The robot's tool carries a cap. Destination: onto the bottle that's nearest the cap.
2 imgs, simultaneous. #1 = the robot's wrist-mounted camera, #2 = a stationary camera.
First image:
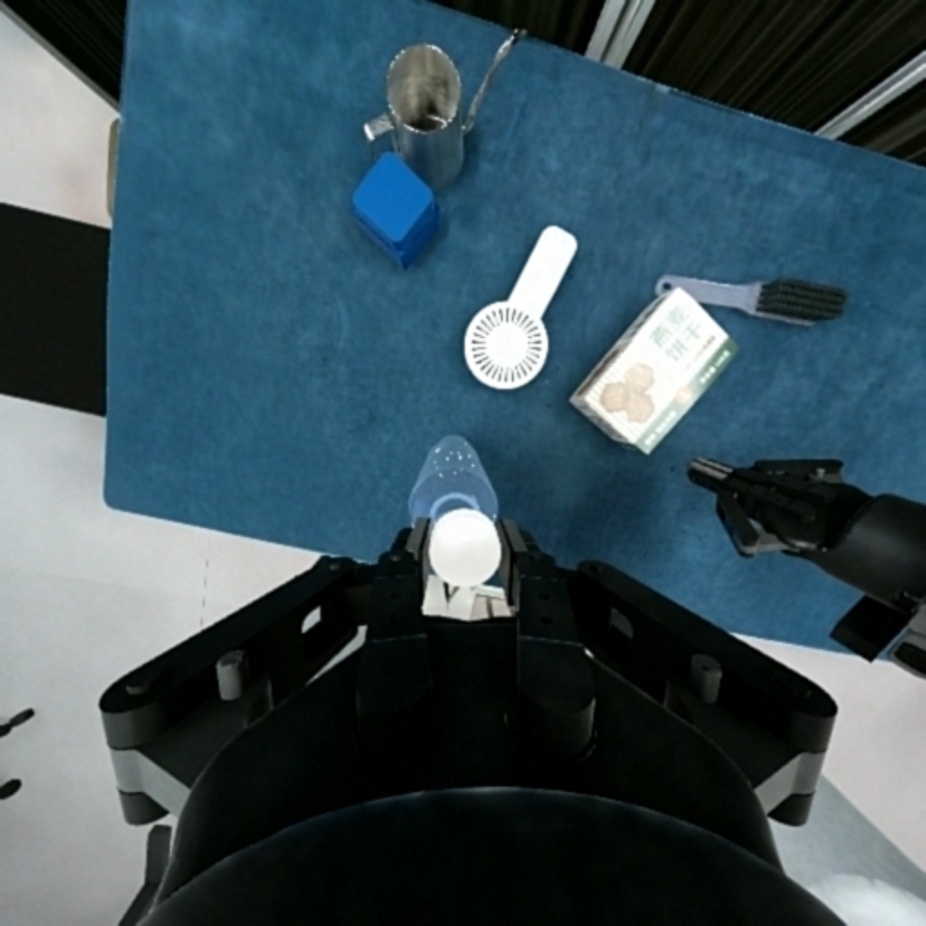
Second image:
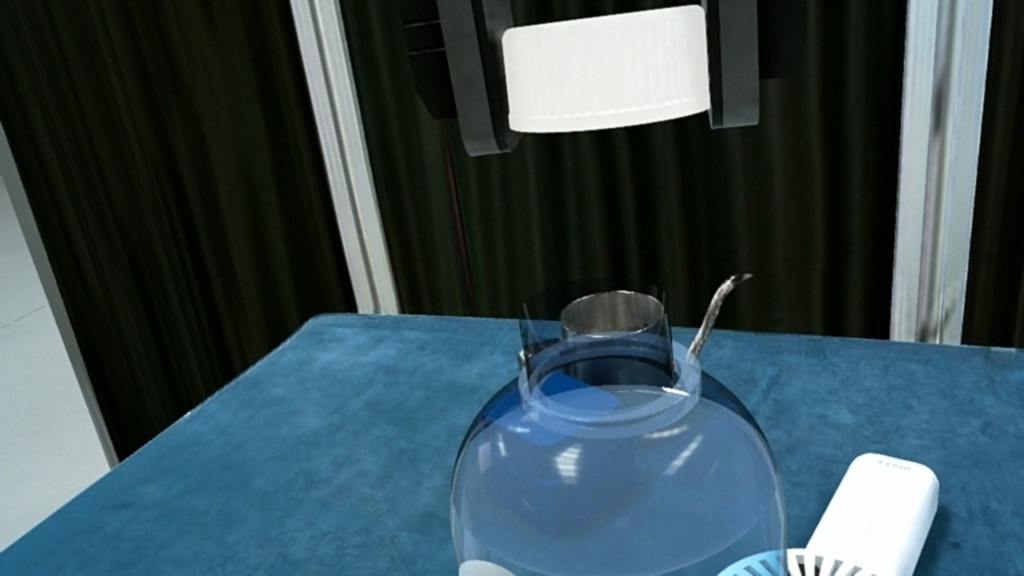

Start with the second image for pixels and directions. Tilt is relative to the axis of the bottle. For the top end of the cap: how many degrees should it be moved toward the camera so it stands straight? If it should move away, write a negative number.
+6°
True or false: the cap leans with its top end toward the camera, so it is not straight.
False
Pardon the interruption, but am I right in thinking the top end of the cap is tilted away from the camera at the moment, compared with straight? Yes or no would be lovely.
Yes
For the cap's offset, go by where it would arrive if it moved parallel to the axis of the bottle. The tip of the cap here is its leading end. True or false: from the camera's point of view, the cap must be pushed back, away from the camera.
False
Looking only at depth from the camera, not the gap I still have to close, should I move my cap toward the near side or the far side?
Toward the near side.
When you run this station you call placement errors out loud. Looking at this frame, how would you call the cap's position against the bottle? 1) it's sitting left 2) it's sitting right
2
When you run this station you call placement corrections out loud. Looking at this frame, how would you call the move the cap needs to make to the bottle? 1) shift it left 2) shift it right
1
